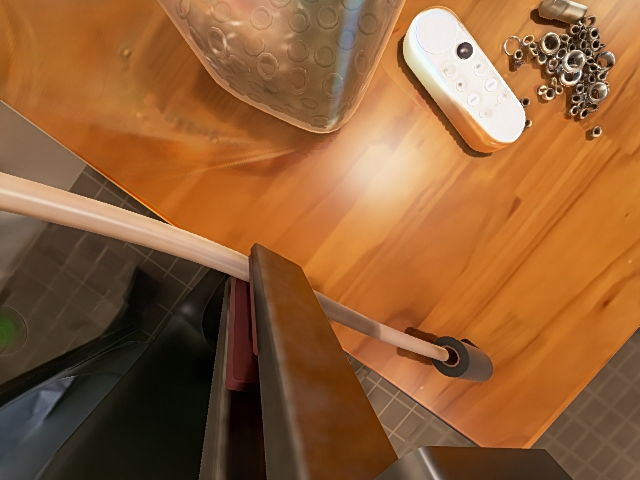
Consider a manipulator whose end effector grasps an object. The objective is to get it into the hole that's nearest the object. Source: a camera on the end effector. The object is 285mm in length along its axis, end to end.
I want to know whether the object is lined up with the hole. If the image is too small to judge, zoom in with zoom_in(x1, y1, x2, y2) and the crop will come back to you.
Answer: zoom_in(400, 330, 500, 430)
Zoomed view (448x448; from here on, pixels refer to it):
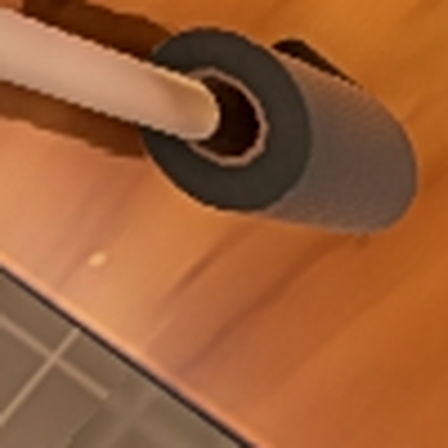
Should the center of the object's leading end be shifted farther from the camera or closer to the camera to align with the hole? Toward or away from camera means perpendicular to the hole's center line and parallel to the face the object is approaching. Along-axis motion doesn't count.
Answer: closer
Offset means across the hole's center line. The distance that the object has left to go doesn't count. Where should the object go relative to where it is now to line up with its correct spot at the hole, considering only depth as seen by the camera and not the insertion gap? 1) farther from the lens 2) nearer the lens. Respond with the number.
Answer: 2
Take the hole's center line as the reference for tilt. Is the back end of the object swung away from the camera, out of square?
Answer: Yes
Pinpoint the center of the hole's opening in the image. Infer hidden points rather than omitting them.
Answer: x=217, y=115
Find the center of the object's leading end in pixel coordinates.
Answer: x=190, y=108
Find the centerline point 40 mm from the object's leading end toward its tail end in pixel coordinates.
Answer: x=50, y=62
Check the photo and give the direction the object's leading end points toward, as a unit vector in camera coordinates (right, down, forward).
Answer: [0.76, 0.41, 0.51]
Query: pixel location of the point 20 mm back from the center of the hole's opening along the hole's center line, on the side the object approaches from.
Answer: x=162, y=98
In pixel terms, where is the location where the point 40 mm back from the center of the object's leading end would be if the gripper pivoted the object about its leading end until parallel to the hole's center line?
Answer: x=67, y=69
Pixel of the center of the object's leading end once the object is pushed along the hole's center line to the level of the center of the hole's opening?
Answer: x=203, y=112
